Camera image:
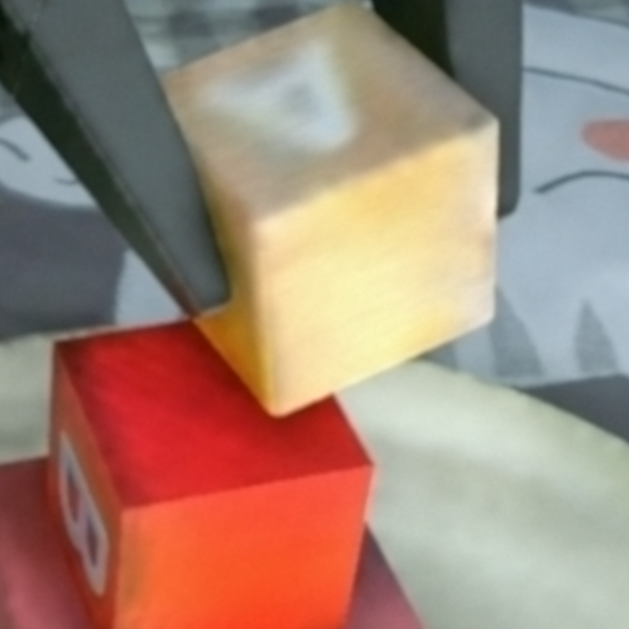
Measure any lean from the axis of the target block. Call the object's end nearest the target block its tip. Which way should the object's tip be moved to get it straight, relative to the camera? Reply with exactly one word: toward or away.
toward
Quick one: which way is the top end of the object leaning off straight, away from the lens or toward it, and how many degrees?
Toward the lens, 4°
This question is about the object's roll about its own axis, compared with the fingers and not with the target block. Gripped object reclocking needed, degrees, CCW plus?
-8°
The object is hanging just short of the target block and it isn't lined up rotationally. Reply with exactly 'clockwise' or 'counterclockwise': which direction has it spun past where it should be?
counterclockwise
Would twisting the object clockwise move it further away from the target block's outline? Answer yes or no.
No
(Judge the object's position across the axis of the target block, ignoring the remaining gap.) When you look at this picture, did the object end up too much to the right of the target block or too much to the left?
right
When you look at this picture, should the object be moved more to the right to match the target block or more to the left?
left
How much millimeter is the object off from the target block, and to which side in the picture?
11.6 mm to the right
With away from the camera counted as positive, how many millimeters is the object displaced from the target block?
11.7 mm
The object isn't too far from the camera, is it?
Yes, it is.
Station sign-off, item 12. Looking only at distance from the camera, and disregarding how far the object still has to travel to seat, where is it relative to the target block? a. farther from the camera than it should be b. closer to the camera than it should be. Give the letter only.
a
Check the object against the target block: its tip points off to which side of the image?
Right
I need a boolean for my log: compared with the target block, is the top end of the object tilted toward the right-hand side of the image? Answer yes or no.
no
